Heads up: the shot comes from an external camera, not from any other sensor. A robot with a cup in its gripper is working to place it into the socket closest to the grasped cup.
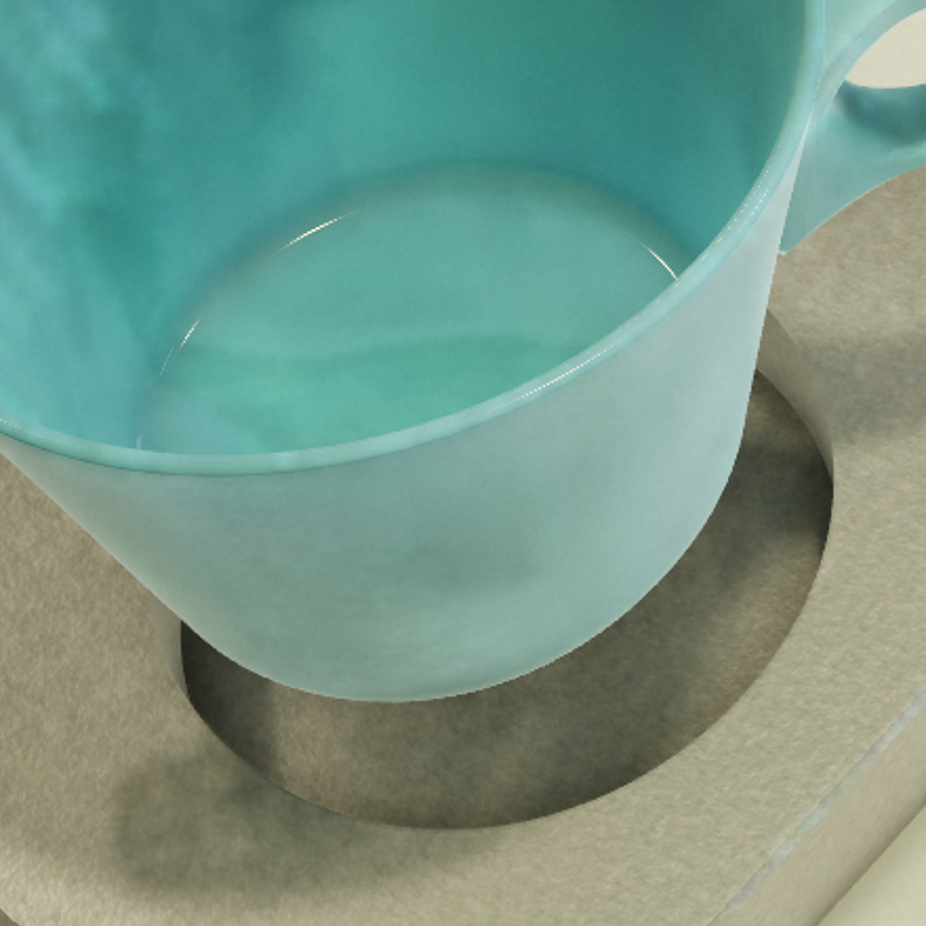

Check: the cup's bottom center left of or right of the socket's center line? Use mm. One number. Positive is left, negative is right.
2.8

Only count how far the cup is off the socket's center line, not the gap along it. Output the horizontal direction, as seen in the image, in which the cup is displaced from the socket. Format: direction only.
left

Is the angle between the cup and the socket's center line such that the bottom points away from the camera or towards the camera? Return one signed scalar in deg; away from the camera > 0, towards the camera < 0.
-4.0

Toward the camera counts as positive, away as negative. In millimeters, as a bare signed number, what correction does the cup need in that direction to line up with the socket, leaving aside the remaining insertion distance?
2.0

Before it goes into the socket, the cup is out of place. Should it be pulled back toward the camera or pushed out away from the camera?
Pulled back

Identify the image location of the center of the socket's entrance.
(488, 504)

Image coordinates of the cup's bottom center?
(442, 438)

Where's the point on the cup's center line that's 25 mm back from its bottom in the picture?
(400, 298)

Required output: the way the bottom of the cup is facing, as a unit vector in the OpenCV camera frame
[0.15, 0.61, 0.78]

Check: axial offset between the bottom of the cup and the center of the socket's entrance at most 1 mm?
no

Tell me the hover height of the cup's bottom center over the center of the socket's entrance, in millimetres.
12.3

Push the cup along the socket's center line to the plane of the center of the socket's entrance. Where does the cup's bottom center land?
(459, 496)

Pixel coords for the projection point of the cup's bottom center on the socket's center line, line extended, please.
(471, 446)
